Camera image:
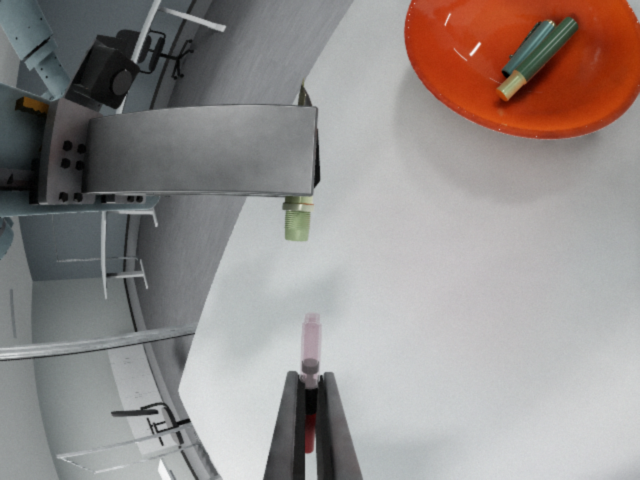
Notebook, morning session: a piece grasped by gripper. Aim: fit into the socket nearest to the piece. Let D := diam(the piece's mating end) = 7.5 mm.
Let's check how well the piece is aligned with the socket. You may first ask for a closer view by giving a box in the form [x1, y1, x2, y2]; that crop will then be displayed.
[230, 190, 410, 370]
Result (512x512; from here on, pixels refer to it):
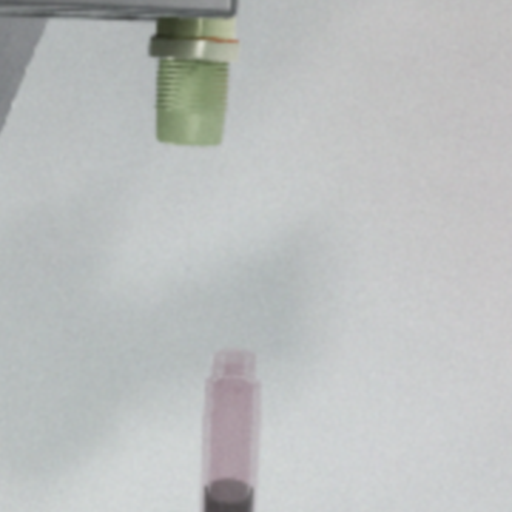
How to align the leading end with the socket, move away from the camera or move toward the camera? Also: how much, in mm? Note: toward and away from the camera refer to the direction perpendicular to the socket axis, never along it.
Unclear from this view: somewhere between 5.0 mm away and 17.0 mm away. I'd look again from closer, or from another side.
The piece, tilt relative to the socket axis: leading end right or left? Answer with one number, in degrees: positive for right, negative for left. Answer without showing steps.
-1
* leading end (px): [234, 356]
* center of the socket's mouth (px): [189, 142]
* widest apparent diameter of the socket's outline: 58 px
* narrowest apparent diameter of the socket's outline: 7 px
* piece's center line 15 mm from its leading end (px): [230, 461]
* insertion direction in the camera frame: [0.06, -0.99, -0.11]
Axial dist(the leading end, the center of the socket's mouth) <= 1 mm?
no
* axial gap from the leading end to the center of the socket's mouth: 25.3 mm
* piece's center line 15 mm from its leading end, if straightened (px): [227, 461]
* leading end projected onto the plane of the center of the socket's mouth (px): [247, 152]
